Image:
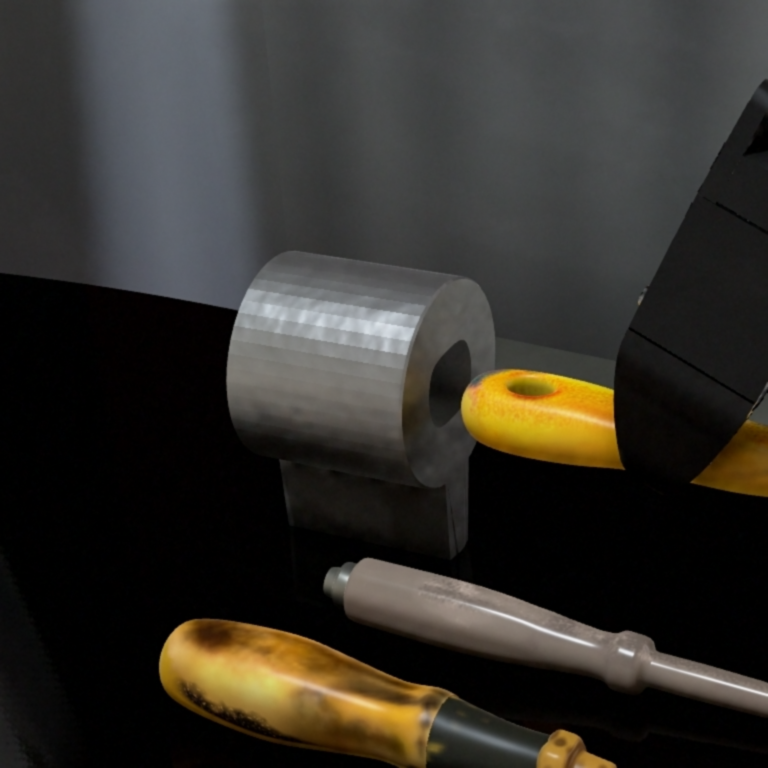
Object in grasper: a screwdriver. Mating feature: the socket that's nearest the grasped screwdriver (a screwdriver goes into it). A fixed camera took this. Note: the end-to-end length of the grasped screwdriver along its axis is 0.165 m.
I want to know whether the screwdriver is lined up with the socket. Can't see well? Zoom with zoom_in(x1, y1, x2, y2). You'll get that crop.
zoom_in(360, 240, 660, 540)
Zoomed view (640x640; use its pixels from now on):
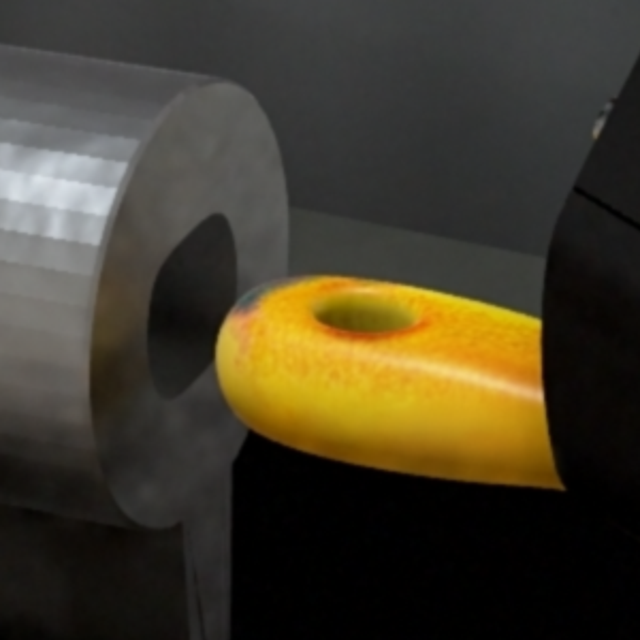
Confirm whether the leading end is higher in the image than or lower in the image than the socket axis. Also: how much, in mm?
3 mm lower
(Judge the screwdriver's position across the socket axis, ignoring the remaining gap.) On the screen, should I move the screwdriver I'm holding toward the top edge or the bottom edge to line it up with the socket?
top
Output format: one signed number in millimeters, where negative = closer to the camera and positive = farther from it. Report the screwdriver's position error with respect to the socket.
-7
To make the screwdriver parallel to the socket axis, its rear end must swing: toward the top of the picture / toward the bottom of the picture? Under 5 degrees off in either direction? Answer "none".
none
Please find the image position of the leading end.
(219, 342)
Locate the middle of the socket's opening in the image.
(193, 306)
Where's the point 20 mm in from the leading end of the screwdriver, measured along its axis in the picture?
(401, 378)
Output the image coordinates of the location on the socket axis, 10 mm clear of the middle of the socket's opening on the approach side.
(281, 321)
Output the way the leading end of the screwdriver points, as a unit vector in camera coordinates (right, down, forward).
[-0.88, -0.17, 0.45]
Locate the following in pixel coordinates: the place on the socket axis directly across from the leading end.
(253, 316)
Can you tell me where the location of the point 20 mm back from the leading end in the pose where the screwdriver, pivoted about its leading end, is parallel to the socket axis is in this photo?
(403, 375)
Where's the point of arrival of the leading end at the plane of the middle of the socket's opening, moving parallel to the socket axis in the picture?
(159, 331)
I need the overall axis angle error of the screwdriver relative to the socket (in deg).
1
